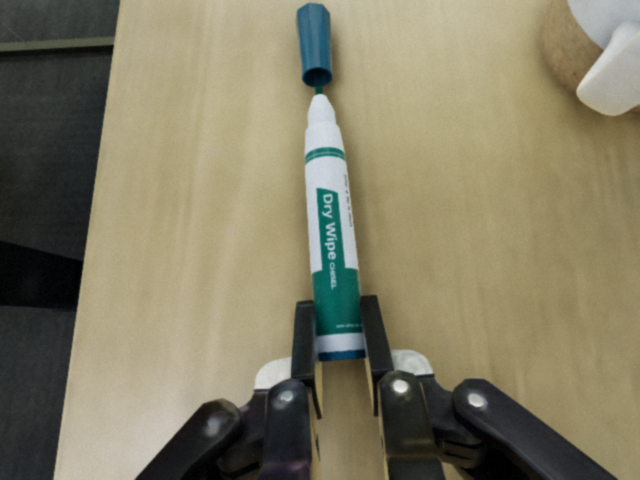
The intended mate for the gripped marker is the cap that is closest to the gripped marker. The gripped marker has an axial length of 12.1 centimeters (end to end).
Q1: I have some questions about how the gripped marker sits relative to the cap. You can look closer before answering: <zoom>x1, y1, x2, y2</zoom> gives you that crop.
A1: <zoom>240, 50, 360, 170</zoom>
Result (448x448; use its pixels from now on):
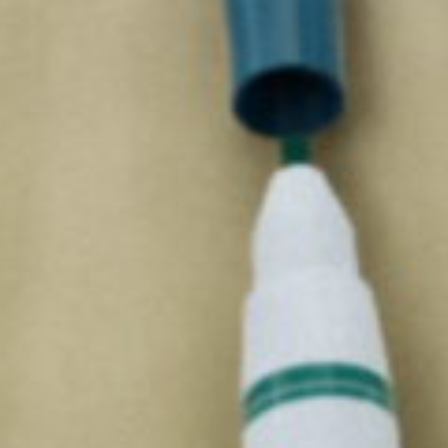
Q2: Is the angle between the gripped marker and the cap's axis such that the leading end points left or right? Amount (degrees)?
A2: 0°
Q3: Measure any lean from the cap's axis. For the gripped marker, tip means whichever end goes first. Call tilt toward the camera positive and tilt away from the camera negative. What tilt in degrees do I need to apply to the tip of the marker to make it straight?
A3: +3°
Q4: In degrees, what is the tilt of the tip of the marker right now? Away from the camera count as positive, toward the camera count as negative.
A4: +3°
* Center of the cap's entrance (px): x=288, y=103
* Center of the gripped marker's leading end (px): x=293, y=135
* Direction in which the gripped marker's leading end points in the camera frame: [-0.07, -0.95, 0.30]
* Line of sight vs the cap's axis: 53°
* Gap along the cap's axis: 6.2 mm
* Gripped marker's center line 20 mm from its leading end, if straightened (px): x=305, y=279
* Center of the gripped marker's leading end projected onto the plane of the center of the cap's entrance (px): x=290, y=91
